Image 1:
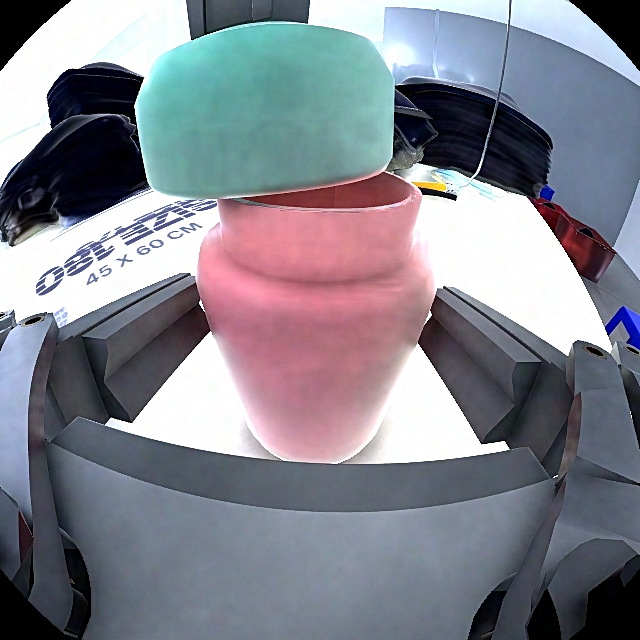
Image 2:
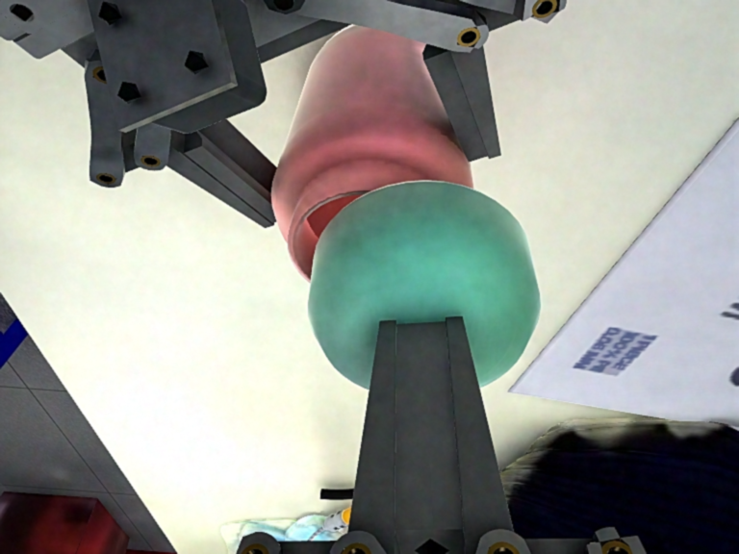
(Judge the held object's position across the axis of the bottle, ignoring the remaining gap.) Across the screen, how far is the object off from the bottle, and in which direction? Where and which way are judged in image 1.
15 mm to the left

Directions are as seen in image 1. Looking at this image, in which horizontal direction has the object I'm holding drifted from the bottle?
To the left.

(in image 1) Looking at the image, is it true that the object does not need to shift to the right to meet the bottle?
No

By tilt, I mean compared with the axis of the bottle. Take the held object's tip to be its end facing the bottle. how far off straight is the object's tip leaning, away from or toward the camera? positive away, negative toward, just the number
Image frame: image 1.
+3.1°

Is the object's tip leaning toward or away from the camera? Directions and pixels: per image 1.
It's leaning away from the camera.

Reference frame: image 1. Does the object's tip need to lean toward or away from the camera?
It needs to lean toward the camera.

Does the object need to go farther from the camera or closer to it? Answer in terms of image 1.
Closer to the camera, by 11 mm.

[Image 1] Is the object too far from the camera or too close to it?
Too far from the camera, by 11 mm.

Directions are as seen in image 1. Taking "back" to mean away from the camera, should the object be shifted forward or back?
forward

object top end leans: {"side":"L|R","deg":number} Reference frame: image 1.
{"side":"L","deg":2.5}
